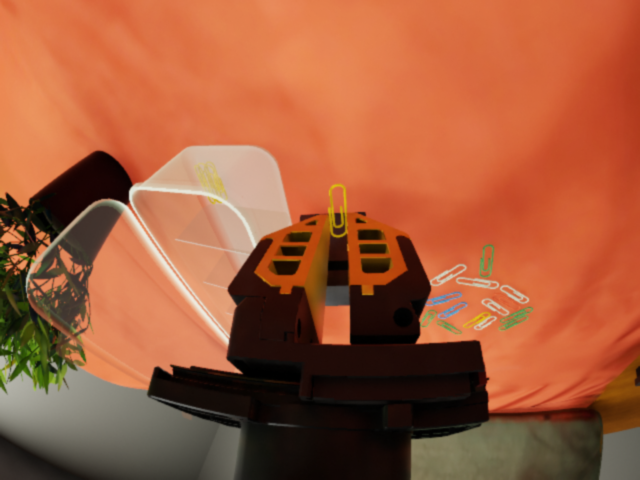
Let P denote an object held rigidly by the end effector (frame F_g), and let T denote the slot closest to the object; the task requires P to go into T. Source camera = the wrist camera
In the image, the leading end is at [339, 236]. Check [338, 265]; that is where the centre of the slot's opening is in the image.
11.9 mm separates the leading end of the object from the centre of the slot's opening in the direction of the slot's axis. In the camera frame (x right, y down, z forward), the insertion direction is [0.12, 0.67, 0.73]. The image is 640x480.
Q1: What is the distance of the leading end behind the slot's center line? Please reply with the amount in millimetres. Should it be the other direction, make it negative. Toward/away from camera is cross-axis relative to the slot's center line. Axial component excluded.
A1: 10
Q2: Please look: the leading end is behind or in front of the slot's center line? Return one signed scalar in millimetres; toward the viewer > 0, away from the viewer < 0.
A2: -10
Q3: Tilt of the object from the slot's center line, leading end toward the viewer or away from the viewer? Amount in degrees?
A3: 1.0 degrees away
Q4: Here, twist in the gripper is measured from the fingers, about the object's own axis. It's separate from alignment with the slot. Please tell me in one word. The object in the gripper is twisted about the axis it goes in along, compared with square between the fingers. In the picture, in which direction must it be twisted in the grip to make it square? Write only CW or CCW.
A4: CW
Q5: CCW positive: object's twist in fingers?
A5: +13.5°
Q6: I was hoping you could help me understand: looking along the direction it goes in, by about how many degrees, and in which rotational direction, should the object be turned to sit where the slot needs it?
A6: 12.1° clockwise
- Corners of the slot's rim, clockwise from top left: [325, 261], [351, 260], [351, 269], [324, 270]
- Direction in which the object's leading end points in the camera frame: [0.11, 0.66, 0.75]
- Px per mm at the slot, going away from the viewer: 1.5
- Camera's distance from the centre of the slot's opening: 15.8 cm
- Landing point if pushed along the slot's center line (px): [341, 251]
